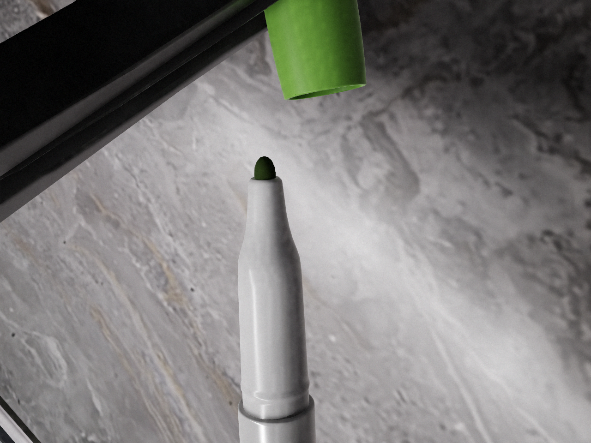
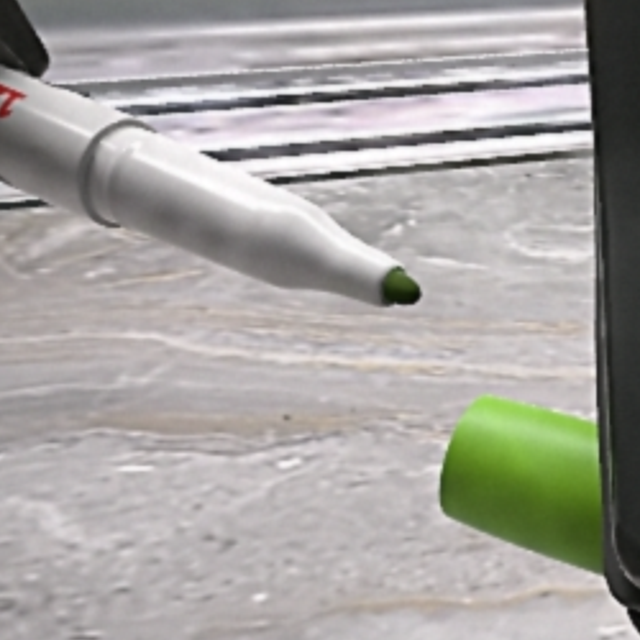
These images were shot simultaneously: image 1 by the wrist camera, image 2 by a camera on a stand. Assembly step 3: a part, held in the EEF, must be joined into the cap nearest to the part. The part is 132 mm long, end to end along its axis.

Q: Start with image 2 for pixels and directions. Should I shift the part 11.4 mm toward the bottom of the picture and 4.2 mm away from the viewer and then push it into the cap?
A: No. Swing the part's rear end 5° toward the bottom of the picture and 9° toward the viewer, pivoting on its leading end. Then make that move, and slide it straight in.
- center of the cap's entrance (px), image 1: [325, 92]
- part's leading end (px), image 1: [264, 156]
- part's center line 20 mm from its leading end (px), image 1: [271, 313]
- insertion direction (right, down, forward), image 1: [-0.18, -0.98, -0.11]
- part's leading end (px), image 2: [419, 297]
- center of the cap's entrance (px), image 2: [469, 456]
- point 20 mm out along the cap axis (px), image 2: [257, 387]
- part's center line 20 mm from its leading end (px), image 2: [232, 219]
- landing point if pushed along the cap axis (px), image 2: [493, 320]
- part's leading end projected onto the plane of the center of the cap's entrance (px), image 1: [253, 101]
